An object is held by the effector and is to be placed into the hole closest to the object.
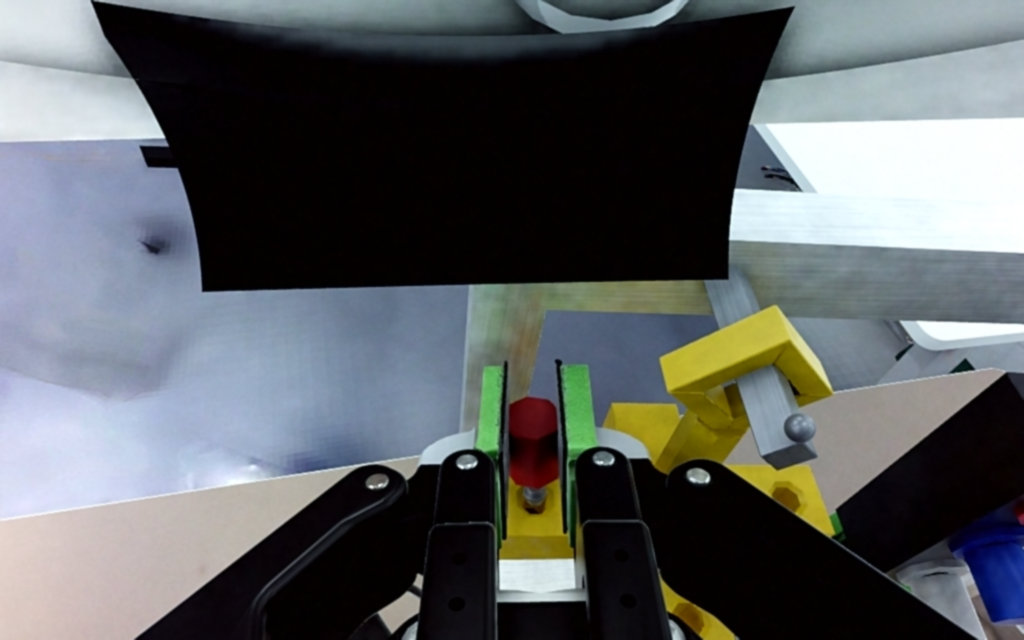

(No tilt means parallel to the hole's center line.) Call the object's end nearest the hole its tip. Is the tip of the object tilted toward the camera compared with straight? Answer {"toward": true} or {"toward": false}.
{"toward": true}
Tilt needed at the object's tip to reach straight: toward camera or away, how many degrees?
Away, 10°
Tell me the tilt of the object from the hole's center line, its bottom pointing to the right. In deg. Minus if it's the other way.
+12
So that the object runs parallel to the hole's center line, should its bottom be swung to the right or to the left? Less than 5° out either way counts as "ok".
left
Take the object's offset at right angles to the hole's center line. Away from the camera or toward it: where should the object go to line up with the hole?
Away from it
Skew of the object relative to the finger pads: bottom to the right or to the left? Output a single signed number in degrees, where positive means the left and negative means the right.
-1
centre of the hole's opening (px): [535, 498]
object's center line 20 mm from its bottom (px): [533, 459]
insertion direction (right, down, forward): [-0.10, 0.64, 0.76]
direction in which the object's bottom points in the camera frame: [0.05, 0.79, 0.61]
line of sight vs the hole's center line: 25°
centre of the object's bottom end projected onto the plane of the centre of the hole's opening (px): [534, 504]
